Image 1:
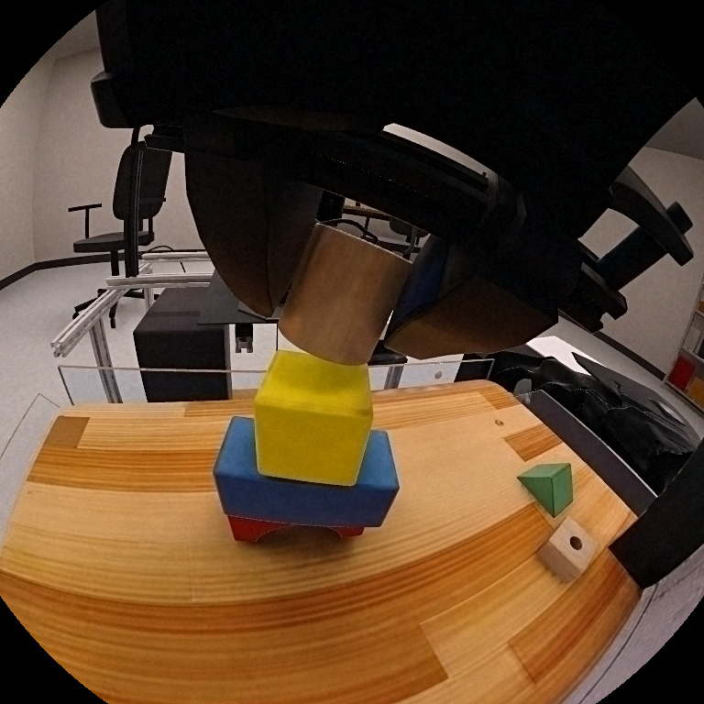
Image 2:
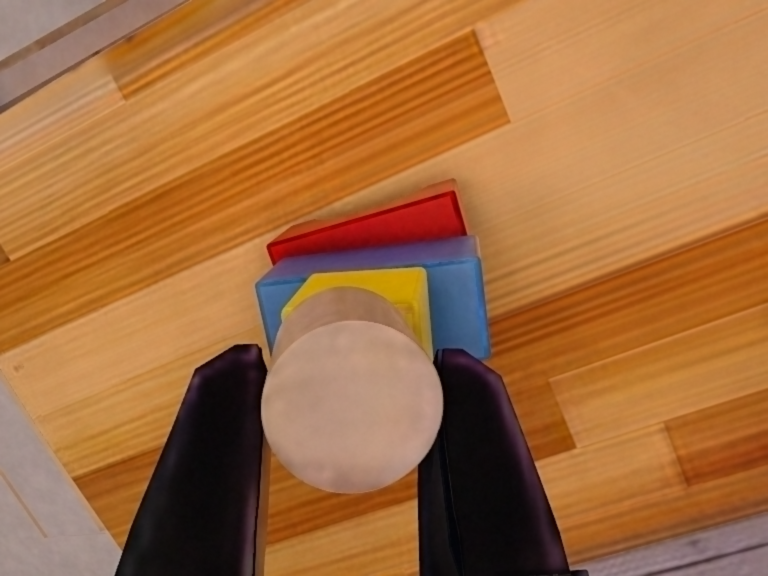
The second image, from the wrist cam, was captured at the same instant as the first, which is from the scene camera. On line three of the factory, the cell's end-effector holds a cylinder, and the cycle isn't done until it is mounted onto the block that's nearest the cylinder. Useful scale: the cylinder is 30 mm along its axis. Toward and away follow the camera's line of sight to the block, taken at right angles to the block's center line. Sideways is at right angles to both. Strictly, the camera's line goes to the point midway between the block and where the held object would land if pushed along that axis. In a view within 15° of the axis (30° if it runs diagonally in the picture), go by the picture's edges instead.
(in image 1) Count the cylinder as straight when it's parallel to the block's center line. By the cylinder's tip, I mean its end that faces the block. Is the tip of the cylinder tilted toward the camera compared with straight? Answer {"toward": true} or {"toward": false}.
{"toward": true}

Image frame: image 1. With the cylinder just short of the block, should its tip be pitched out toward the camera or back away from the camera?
Back away from the camera

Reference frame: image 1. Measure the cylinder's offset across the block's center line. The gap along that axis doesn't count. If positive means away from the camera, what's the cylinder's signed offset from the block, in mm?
+7.0 mm

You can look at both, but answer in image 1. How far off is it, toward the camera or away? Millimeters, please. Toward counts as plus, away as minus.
-7.0 mm

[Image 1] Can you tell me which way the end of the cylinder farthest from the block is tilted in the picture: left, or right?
Right
